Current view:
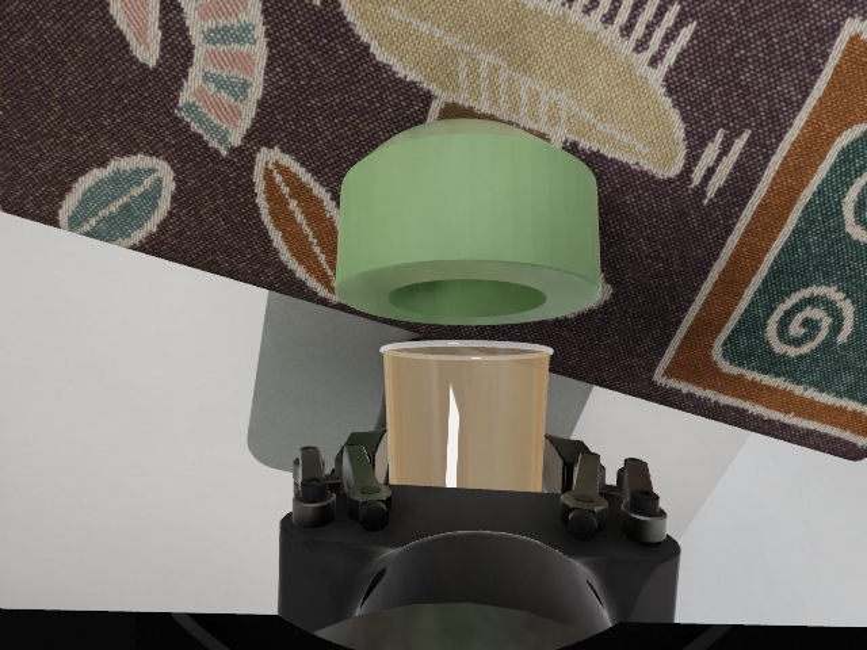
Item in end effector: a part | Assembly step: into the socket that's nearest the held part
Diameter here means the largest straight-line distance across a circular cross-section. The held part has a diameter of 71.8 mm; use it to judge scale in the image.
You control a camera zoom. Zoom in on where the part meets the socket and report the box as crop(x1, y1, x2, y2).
crop(240, 140, 650, 550)
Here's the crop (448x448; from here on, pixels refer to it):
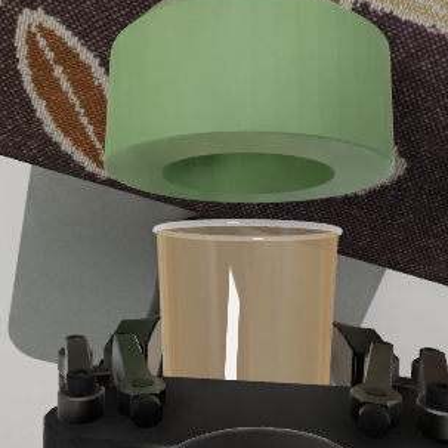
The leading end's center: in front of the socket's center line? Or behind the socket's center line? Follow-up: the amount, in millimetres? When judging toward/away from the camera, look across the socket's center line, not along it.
Unclear from this view: somewhere between 31.0 mm in front and 19.0 mm in front. A closer look or another angle would help.
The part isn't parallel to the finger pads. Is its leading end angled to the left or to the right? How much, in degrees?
Left, 1°
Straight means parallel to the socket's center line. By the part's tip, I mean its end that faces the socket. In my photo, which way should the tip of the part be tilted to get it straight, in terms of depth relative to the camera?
Away from the camera
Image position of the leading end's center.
(246, 228)
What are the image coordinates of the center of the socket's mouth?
(247, 176)
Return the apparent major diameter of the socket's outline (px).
174 px
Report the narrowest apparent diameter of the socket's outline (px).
42 px
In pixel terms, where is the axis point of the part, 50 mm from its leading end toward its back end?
(245, 362)
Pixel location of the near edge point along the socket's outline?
(247, 152)
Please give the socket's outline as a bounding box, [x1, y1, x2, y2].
[160, 152, 335, 194]
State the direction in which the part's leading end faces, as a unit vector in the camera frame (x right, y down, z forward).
[0.02, -0.99, 0.14]
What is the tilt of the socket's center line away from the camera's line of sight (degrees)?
76°
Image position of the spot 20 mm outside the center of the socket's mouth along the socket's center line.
(246, 221)
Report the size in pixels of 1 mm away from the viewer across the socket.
0.5
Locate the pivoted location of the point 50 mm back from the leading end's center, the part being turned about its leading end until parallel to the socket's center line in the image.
(245, 363)
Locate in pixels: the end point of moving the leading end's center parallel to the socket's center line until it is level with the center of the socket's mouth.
(247, 162)
